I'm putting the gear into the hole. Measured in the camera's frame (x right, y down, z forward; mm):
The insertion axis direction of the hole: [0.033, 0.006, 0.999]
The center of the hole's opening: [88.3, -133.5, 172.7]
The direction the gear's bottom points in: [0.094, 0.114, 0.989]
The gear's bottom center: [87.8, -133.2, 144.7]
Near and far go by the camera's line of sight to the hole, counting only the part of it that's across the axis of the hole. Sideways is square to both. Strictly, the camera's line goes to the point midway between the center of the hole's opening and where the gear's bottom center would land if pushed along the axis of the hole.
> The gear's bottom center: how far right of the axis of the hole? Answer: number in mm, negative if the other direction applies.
0.5
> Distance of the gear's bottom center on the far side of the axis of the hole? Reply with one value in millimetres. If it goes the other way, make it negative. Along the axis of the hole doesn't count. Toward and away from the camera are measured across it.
-0.2
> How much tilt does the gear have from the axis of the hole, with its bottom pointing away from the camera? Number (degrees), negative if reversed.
-3
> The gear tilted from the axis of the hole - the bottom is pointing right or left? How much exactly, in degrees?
6° right
